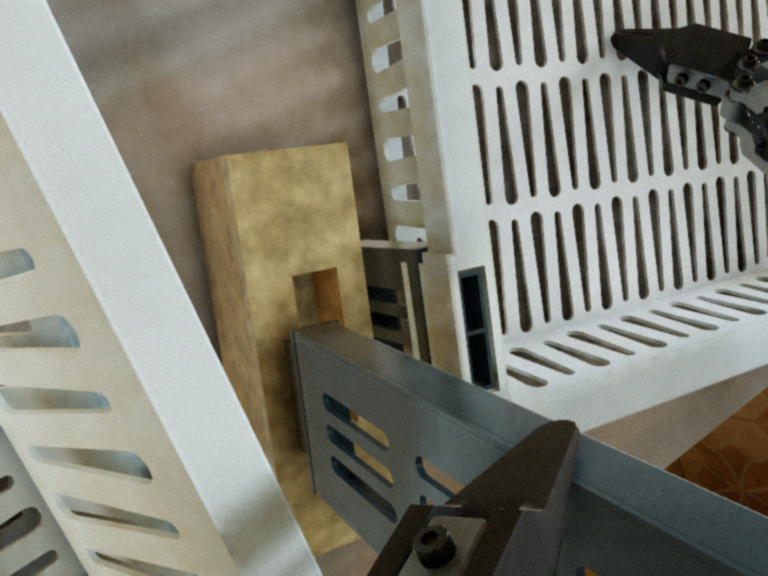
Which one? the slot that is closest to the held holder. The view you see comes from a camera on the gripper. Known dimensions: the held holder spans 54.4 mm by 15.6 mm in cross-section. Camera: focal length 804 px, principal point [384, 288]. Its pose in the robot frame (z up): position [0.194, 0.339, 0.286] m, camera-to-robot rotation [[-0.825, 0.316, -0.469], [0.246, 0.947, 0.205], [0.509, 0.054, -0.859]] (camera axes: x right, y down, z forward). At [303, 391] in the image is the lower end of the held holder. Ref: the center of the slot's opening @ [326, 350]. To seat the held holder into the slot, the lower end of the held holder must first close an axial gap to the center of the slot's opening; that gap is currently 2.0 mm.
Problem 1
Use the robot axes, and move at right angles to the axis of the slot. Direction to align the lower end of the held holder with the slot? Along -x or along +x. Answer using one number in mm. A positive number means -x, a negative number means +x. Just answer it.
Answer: 13
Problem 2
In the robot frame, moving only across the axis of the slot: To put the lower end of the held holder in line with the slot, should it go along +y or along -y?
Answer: -y
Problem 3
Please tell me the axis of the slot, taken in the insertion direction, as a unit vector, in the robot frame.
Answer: [0.00, 0.00, -1.00]
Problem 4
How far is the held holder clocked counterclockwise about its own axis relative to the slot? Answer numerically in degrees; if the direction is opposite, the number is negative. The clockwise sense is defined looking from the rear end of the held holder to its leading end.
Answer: 1
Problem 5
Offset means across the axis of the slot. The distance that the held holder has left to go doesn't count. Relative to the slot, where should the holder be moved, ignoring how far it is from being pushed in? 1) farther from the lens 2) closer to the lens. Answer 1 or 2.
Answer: 1
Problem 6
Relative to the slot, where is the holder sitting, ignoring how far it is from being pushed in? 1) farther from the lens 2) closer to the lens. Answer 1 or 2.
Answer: 2
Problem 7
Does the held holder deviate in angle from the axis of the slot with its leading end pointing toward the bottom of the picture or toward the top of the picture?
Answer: Up
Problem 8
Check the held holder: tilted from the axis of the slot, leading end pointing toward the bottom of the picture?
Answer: No
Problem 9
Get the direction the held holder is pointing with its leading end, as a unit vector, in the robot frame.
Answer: [-0.09, -0.06, -0.99]
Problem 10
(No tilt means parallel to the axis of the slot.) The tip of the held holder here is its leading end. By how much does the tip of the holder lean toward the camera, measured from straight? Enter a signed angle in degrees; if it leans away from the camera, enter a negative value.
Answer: -2°
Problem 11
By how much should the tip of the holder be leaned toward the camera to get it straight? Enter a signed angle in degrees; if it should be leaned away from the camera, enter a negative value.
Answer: 2°
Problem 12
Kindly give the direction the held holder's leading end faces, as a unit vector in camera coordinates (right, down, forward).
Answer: [-0.45, -0.14, 0.88]
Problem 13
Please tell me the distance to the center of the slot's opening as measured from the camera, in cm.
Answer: 28.0 cm
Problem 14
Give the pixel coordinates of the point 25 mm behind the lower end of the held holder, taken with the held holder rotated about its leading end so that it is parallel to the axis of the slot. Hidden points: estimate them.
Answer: [337, 404]
